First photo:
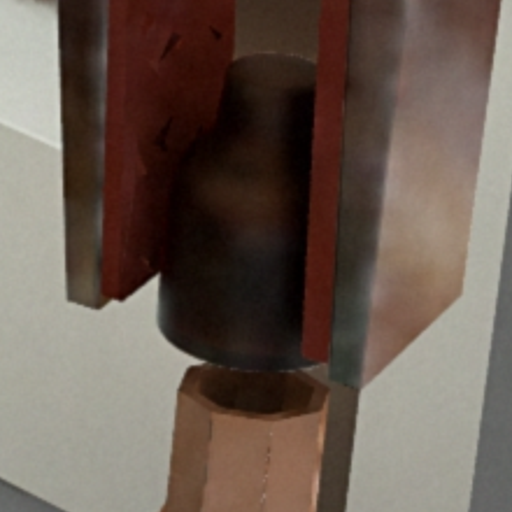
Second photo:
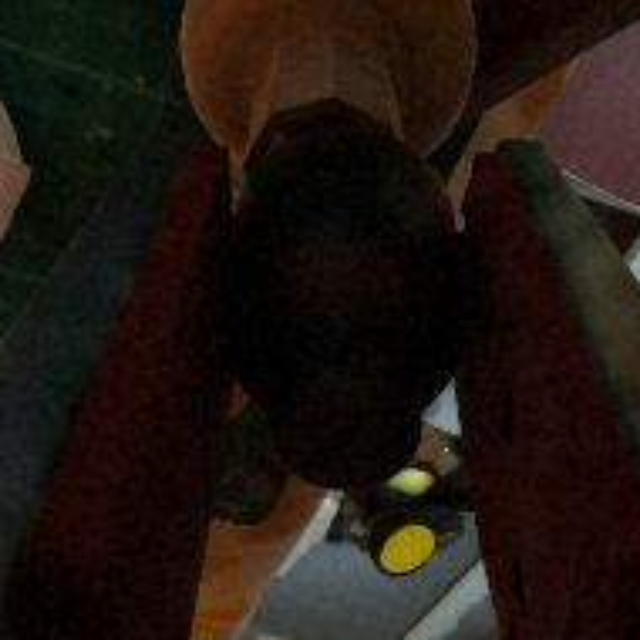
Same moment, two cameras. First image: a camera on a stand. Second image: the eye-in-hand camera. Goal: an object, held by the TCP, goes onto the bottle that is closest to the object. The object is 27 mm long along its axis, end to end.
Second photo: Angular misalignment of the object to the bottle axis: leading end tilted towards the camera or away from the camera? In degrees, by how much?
3 degrees away

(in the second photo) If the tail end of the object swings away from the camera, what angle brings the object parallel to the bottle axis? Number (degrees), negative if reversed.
3

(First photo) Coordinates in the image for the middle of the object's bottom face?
(256, 328)

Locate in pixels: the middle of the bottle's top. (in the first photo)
(254, 388)

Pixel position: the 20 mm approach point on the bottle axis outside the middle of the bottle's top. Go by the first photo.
(275, 196)

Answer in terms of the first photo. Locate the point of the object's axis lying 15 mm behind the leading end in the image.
(268, 187)

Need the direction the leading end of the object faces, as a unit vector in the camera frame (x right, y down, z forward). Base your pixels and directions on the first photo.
[-0.11, 0.90, 0.41]

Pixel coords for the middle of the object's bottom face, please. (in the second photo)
(344, 226)

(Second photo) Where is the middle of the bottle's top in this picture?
(325, 172)

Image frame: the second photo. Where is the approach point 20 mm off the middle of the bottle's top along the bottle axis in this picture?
(321, 308)

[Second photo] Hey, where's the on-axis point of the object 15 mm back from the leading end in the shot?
(343, 326)

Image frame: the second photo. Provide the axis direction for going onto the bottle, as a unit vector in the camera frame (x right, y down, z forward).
[-0.01, -0.60, 0.80]

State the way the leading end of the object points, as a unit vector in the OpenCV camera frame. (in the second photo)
[0.00, -0.56, 0.83]

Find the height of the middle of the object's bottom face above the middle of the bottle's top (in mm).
5

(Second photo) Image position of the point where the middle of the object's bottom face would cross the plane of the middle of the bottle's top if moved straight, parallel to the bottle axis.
(344, 198)

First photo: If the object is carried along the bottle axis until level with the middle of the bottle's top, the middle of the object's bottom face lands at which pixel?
(251, 374)
